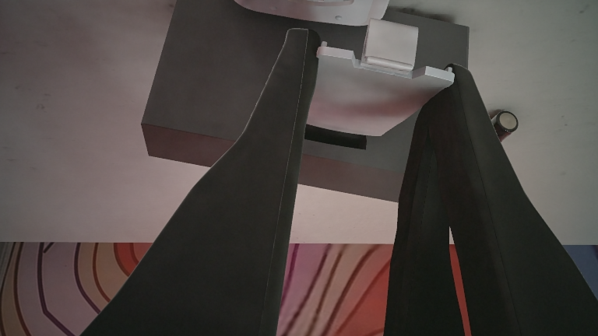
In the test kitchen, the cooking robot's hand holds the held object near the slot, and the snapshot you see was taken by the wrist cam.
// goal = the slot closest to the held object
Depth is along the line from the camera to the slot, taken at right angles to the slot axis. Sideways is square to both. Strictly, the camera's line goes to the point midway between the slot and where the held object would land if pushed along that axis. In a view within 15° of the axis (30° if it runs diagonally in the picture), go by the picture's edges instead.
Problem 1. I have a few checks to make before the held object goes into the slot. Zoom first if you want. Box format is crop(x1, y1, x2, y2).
crop(220, 0, 440, 220)
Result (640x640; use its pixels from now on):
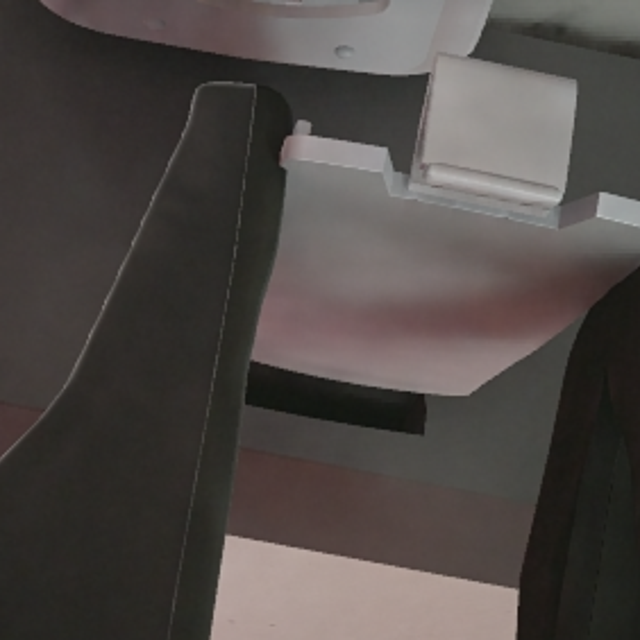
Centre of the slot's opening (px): [292, 387]
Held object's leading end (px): [334, 367]
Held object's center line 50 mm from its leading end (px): [448, 227]
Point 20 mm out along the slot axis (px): [329, 290]
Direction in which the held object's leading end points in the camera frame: [-0.09, 0.12, 0.99]
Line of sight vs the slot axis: 28 deg
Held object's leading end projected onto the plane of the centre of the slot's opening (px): [318, 406]
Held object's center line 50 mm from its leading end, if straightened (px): [470, 43]
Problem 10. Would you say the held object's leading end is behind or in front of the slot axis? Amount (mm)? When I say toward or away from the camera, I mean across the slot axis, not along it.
In front, 0.9 mm
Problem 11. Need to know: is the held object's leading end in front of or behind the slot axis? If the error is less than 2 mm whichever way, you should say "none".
none
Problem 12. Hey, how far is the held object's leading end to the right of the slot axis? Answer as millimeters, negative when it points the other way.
3.1
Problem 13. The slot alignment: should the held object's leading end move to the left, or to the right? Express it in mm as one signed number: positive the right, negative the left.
-3.1
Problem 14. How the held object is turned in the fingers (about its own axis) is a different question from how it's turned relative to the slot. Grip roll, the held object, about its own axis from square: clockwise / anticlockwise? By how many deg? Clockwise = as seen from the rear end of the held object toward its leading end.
Anticlockwise, 1 deg
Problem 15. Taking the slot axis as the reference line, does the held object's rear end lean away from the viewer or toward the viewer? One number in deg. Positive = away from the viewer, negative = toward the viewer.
-16
